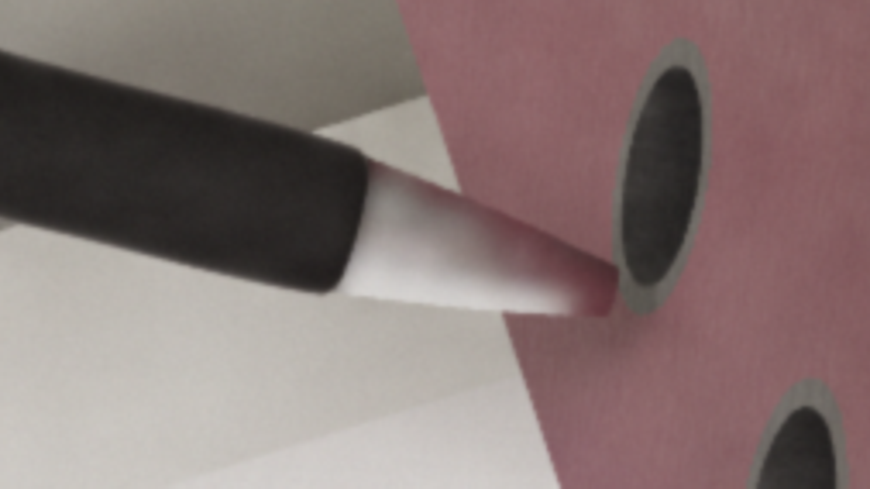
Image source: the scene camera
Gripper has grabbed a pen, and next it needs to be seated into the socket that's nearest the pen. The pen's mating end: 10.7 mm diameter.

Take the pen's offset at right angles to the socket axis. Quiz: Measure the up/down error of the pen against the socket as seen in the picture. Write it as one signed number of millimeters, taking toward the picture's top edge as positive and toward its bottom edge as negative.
-8.1 mm

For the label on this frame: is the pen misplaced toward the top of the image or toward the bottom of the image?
Bottom

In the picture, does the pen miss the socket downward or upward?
It misses downward in the picture.

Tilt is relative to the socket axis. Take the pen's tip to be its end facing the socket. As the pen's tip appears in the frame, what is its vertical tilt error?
Tip tilted down

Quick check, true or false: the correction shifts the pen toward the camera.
False

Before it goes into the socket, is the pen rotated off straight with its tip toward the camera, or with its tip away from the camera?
It's rotated with its tip toward the camera.

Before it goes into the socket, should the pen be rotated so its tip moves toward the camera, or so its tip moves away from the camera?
It should be rotated so its tip moves away from the camera.

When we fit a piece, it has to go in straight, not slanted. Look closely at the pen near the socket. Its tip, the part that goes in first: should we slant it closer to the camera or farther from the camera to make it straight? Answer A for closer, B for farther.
B
